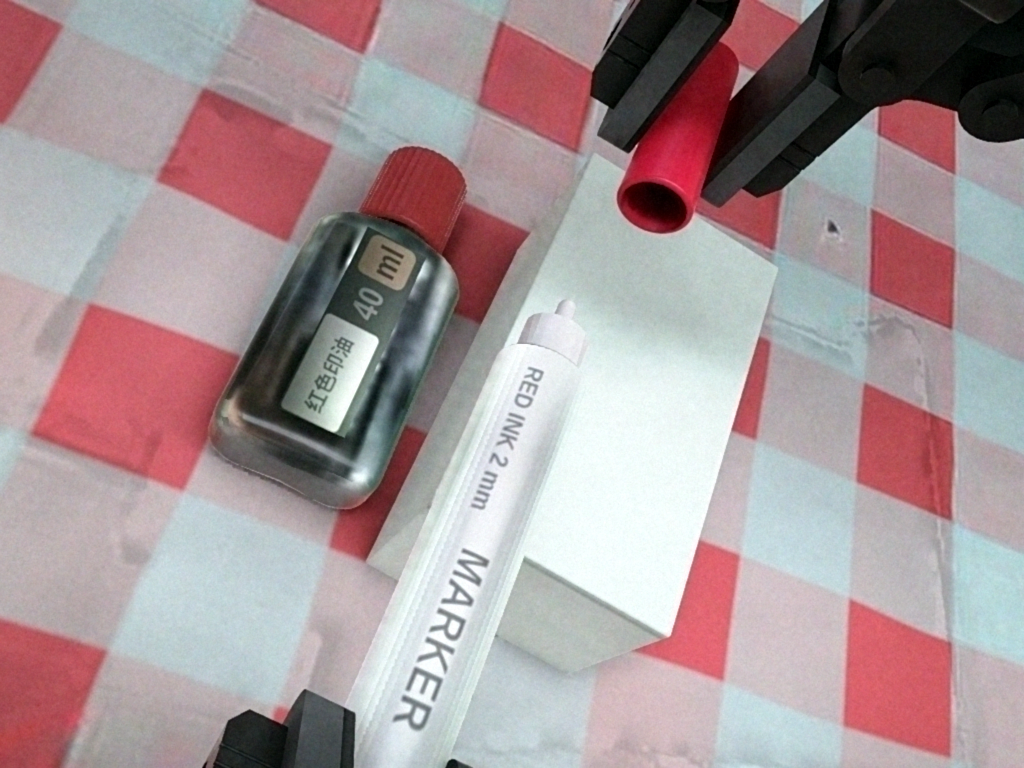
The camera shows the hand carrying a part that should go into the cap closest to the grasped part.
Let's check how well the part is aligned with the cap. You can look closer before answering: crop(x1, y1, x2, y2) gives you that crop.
crop(310, 40, 880, 610)
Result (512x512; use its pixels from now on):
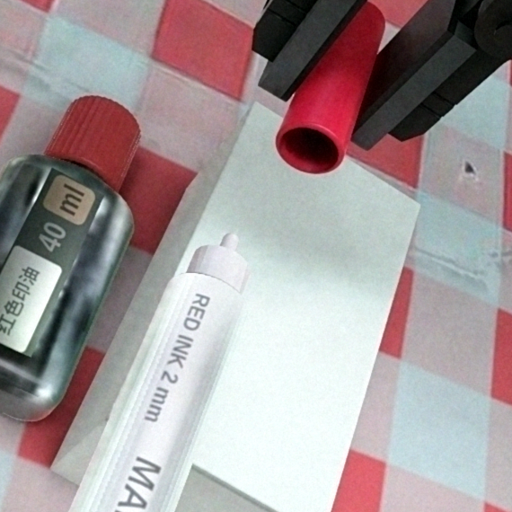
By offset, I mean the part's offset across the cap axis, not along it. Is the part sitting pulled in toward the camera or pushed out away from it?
Pulled in toward the camera, 2 mm.
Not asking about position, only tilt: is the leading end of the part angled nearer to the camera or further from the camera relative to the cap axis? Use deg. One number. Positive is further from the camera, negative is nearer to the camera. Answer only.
-1
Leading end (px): [233, 234]
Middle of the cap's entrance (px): [308, 150]
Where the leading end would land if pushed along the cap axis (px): [276, 130]
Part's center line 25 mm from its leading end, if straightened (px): [187, 347]
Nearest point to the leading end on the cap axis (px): [268, 255]
